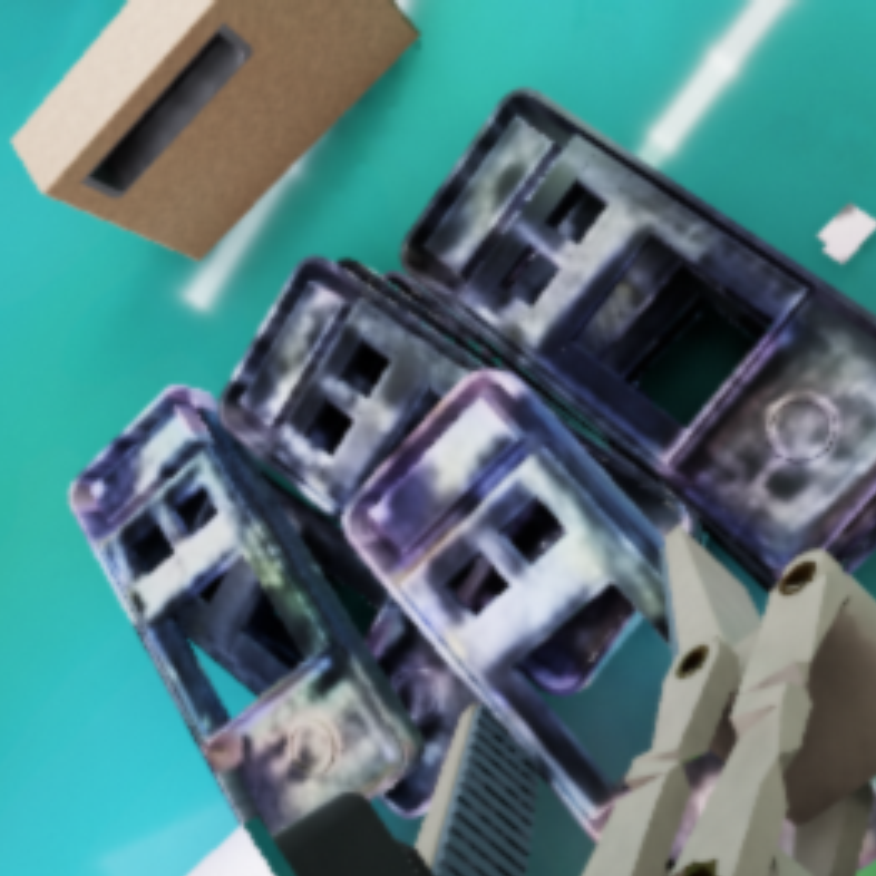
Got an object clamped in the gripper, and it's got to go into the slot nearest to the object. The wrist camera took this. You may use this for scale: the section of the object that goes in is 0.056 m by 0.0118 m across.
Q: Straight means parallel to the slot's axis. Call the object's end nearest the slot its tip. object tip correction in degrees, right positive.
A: 6
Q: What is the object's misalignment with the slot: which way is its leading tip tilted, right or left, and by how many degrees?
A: Left, 6 degrees
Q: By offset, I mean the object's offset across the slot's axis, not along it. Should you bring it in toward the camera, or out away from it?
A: Out away from it
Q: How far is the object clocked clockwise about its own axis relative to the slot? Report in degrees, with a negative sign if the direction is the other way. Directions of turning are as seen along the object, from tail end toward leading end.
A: -6
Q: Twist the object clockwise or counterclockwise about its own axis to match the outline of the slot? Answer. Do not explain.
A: Clockwise
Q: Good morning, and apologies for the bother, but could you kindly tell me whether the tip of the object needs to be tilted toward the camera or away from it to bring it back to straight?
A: Away
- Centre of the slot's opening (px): (167, 116)
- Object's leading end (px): (415, 440)
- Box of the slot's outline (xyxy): [88, 32, 247, 193]
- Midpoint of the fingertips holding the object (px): (596, 648)
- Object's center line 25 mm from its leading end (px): (483, 519)
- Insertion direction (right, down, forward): [-0.56, -0.79, 0.26]
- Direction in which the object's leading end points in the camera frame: [-0.65, -0.74, 0.17]
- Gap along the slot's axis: 133 mm
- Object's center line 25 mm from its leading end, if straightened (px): (473, 524)
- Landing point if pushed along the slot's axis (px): (161, 68)
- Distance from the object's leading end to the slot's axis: 16 mm
